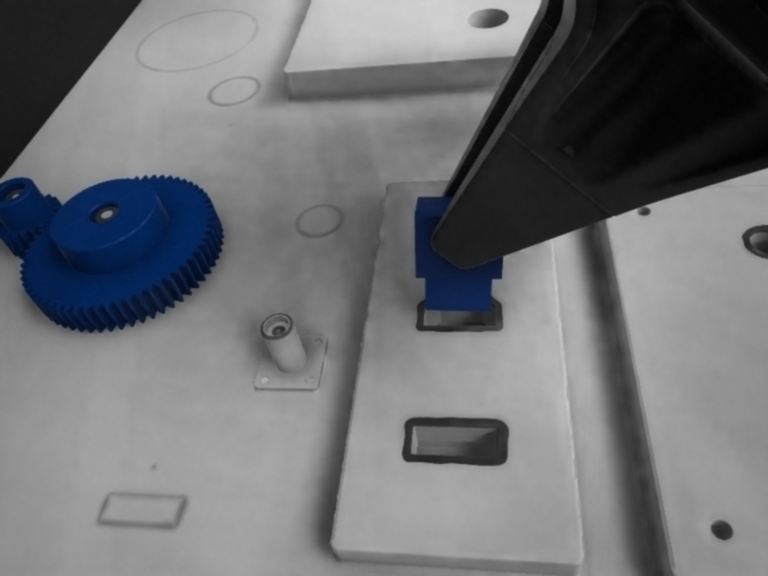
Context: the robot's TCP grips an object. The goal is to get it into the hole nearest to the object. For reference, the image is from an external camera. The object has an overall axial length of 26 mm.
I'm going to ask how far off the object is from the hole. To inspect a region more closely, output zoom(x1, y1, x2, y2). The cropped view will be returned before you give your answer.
zoom(370, 230, 510, 370)
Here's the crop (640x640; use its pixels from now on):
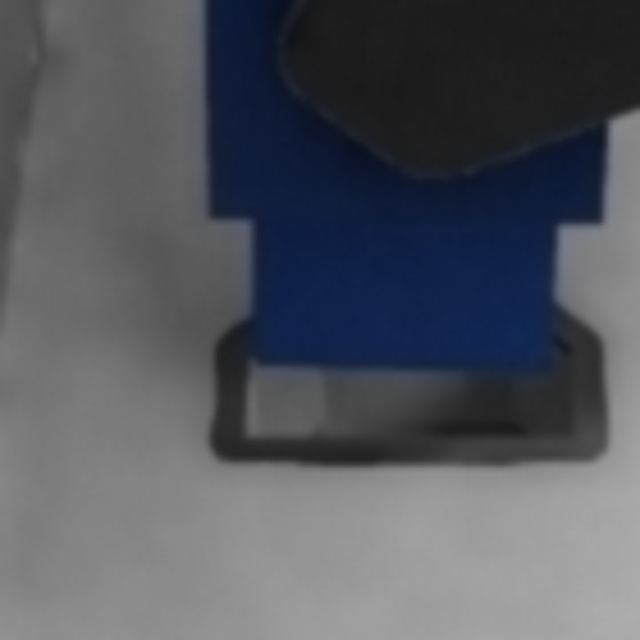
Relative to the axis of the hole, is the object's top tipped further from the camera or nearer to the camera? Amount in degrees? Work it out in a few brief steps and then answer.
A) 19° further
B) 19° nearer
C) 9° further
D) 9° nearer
If it were straight, the object would be seen about 40° from end-on
It's seen about 59° from end-on
Its top leans 59 - 40 = 19° further from the camera, so its lower end points nearer to the camera
Answer: A
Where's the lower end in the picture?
[402, 331]
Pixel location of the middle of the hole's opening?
[409, 368]
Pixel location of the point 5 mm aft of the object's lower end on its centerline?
[403, 253]
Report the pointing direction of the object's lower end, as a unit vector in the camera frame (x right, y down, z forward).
[0.04, 0.87, 0.49]
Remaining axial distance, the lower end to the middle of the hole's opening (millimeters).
3.2 mm
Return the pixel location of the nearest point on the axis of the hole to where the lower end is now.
[407, 331]
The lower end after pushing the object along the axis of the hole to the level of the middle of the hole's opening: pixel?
[405, 367]
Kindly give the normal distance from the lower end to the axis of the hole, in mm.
0.3 mm
